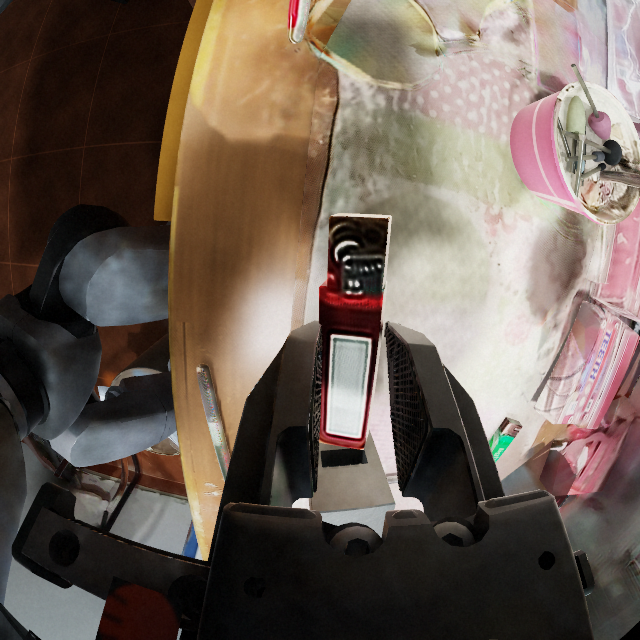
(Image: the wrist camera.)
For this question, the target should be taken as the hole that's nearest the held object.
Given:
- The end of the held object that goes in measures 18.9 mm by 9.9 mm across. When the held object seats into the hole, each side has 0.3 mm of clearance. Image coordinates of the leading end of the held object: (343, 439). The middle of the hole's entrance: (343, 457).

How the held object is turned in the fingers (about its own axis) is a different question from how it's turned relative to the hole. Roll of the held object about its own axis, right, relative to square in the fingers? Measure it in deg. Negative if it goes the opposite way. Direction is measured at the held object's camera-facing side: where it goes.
-15
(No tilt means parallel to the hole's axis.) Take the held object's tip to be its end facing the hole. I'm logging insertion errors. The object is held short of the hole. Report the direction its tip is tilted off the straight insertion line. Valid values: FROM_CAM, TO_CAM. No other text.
FROM_CAM
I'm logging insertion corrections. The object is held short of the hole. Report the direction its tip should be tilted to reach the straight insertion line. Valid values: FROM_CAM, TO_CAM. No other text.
TO_CAM
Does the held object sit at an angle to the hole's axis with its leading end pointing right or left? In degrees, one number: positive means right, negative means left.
-1
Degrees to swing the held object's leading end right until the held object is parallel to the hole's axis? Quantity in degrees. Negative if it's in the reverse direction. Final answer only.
1
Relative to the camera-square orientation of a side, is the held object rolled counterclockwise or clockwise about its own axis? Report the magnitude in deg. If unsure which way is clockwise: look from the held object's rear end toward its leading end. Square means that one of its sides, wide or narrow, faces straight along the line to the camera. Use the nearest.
11° clockwise
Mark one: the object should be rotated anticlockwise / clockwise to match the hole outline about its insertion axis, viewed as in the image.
anticlockwise
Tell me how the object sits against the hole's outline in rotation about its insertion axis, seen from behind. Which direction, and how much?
Clockwise, 23 degrees
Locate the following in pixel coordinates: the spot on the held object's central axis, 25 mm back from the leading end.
(346, 393)
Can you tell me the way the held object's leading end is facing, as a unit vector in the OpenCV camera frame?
[0.00, 0.90, 0.44]
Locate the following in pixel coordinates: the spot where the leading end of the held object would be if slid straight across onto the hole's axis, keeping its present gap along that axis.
(344, 438)
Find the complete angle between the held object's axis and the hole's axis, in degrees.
6
